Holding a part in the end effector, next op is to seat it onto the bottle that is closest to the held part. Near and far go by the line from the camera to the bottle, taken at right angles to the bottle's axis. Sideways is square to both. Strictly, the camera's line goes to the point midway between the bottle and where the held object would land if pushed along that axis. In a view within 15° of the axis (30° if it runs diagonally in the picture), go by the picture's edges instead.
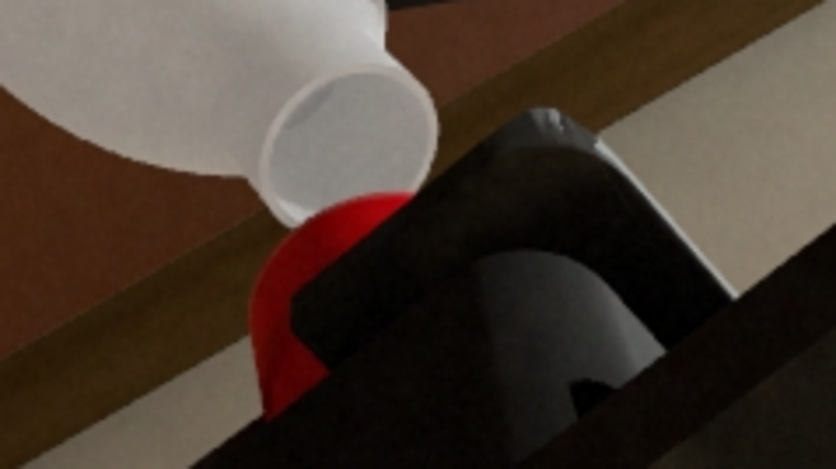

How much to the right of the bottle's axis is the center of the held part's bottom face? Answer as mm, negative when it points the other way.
-9.0
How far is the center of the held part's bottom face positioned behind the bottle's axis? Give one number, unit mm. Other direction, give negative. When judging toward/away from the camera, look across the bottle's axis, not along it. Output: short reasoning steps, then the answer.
Leading end at [383, 306], bottle at [351, 153]
Gap along the axis ≈ 21.0 mm
Pushed straight on, it lands at [311, 216]
Its miss has a component of 21.5 px away from the viewer
Scale that way ≈ 6.19 px/mm
Offset = 21.5 / 6.19 = 3.5 mm
So: +3.5
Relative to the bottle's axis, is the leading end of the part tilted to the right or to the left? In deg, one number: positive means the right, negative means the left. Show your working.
Leading end at [383, 306]
10 mm back along its center line: [398, 360]
If it were straight, that would be at [423, 355]
The difference has a component of 21.4 px to the left
At about 9.24 px/mm, that's 21.4 / 9.24 = 2.3 mm
Its back end leans asin(2.3 / 10) = 13° that way, so its leading end points to the right
So: +13
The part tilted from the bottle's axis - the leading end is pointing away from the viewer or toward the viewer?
Away
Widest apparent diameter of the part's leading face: 271 px
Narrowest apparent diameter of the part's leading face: 219 px
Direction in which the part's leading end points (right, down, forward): [-0.17, -0.44, 0.88]
